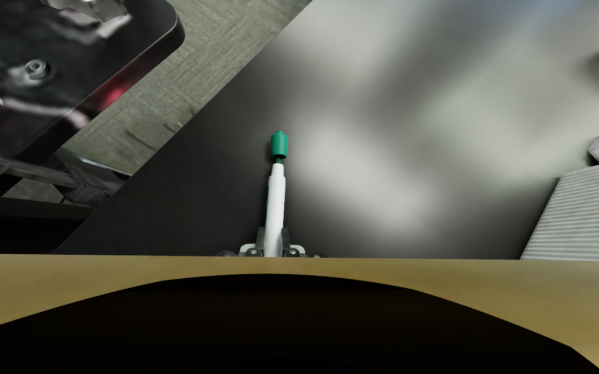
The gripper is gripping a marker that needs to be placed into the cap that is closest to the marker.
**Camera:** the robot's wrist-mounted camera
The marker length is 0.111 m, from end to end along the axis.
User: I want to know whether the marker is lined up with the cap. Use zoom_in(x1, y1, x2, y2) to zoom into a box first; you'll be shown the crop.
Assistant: zoom_in(230, 110, 330, 210)
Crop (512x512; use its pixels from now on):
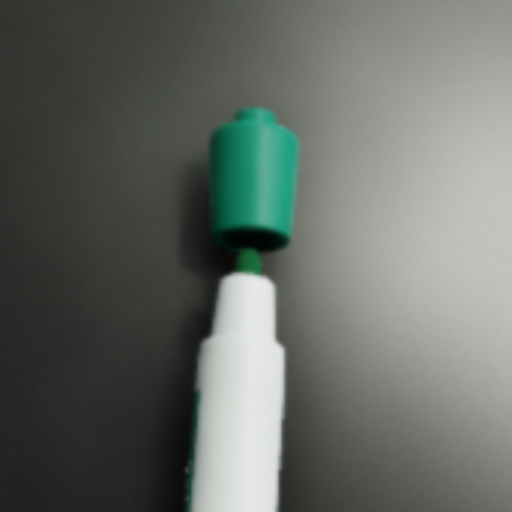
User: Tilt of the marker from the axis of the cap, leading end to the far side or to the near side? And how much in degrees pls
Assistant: far side, 1°
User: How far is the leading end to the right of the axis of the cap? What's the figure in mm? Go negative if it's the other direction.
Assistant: 0
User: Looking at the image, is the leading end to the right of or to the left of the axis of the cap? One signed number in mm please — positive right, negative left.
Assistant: 0
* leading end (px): [249, 250]
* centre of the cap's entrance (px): [250, 240]
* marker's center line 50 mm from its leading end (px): [232, 487]
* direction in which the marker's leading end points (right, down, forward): [0.04, -0.97, 0.23]
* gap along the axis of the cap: 2 mm
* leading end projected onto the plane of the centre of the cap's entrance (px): [250, 240]
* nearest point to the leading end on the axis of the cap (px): [250, 251]
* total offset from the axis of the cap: 0 mm
